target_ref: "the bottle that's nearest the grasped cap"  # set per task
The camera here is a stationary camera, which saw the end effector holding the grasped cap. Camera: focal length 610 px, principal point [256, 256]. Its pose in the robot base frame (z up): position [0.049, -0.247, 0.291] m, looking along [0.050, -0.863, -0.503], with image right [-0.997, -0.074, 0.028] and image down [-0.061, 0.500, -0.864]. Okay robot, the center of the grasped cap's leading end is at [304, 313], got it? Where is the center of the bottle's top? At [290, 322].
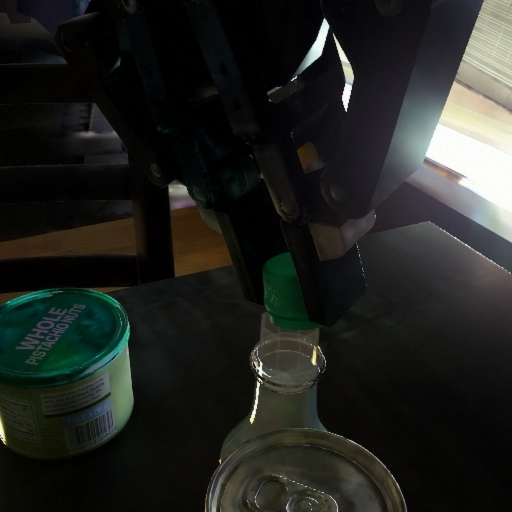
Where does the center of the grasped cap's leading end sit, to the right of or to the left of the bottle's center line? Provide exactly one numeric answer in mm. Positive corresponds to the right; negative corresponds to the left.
4.6
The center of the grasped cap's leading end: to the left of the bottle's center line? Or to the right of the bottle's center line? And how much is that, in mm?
right, 4.6 mm
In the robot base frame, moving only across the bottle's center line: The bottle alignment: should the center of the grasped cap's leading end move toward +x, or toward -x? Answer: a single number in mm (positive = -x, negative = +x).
-4.6
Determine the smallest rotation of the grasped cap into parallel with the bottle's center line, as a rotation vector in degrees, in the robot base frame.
[-9, -8, 0]
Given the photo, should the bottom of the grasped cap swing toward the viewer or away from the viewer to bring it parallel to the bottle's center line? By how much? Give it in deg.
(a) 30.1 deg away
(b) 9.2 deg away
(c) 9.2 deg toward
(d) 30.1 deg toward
b
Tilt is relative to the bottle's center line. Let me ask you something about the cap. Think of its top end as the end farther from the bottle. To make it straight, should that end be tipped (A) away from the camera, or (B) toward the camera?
B
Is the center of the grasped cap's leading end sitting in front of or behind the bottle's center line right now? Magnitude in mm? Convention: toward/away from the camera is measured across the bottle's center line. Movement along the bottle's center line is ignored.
in front, 0.1 mm
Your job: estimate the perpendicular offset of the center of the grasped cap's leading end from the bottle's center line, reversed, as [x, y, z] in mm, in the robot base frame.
[4.6, -0.2, 0.0]
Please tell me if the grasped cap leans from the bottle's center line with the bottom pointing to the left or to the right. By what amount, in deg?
right, 8.2 deg
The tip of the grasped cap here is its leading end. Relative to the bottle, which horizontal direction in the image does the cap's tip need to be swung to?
Left
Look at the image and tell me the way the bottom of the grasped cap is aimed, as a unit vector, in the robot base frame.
[-0.14, 0.16, -0.98]
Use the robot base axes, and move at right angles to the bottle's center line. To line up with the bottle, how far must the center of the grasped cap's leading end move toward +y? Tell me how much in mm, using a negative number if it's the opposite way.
-0.2
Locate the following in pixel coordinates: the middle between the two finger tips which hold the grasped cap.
[304, 297]
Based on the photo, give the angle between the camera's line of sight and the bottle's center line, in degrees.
53.8 deg
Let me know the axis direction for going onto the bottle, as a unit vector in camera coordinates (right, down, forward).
[-0.03, 0.86, 0.50]
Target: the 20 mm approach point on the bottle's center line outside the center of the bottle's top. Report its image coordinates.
[293, 272]
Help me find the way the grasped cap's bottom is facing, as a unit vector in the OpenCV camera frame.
[0.10, 0.93, 0.34]
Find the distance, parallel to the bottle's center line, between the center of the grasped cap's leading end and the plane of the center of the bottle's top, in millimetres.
4.4 mm
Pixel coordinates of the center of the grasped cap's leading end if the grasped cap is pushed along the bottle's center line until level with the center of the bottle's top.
[303, 323]
